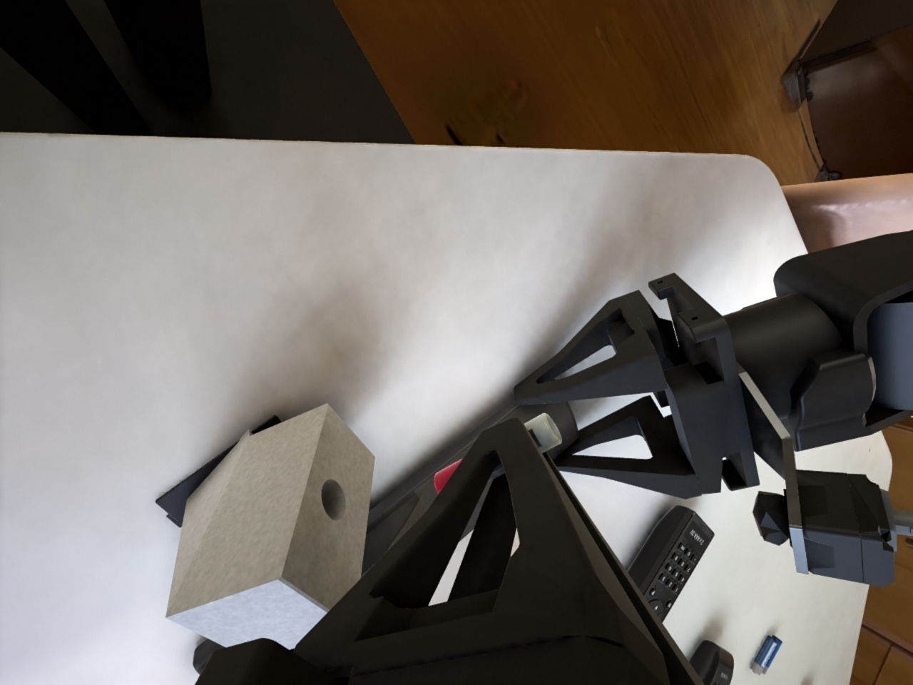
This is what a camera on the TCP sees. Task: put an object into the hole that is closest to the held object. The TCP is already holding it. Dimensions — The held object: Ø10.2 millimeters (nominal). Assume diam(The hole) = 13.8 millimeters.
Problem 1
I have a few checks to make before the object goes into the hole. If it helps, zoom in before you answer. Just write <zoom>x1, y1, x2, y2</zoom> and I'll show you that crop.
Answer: <zoom>280, 400, 490, 610</zoom>
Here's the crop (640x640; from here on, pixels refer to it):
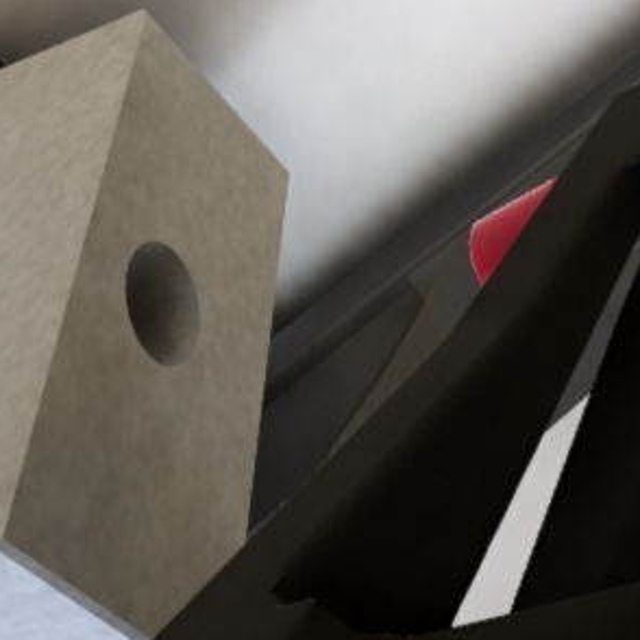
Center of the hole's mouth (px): [163, 302]
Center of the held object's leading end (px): [487, 270]
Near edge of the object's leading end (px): [467, 280]
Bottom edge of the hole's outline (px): [179, 366]
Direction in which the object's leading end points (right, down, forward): [-0.80, 0.53, 0.28]
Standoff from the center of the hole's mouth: 34.9 mm
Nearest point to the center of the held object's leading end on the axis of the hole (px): [441, 199]
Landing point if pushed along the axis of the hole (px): [216, 367]
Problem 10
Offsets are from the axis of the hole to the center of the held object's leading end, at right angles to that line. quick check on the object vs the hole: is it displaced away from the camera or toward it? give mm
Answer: away from the camera, 7.1 mm
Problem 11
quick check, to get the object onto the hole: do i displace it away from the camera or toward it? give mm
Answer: toward the camera, 7.1 mm
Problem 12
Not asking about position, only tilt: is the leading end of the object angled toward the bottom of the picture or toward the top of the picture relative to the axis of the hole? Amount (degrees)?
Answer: 8° down
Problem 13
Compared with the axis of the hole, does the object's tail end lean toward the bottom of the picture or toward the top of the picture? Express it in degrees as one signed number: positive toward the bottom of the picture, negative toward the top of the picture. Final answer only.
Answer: -8
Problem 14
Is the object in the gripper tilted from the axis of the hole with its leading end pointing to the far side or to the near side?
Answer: Far side
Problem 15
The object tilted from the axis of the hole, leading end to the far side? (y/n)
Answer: Yes
